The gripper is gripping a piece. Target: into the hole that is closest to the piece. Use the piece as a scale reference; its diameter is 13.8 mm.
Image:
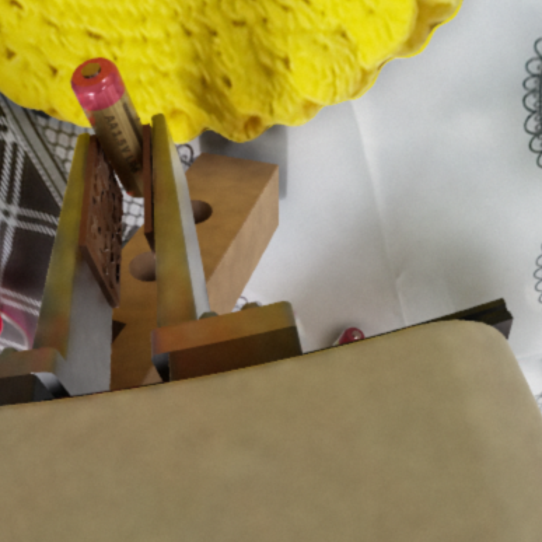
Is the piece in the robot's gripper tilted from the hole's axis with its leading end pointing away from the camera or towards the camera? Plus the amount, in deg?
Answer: 17 degrees away

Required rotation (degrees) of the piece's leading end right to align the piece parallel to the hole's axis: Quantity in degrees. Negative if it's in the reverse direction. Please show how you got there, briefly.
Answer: Leading end at (144,182)
50 mm back along its center line: (90,69)
If it were straight, that would be at (123,36)
The difference has a component of 36.2 px left
At about 3.61 px/mm, that's 36.2 / 3.61 = 10.0 mm
Its rear end leans asin(10.0 / 50) = 12° that way, so its leading end points right
Final answer: -12

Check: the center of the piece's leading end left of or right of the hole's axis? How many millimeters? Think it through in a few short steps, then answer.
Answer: Leading end at (144,182), hole at (151,265)
Gap along the axis ≈ 35.6 mm
Pushed straight in, it lands at (156,265)
Its miss has a component of 4.8 px right
Scale that way ≈ 2.8 px/mm
Offset = 4.8 / 2.8 = 1.7 mm
Final answer: 1.7 mm right
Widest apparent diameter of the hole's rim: 46 px
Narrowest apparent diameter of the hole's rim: 30 px
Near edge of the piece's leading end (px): (148,198)
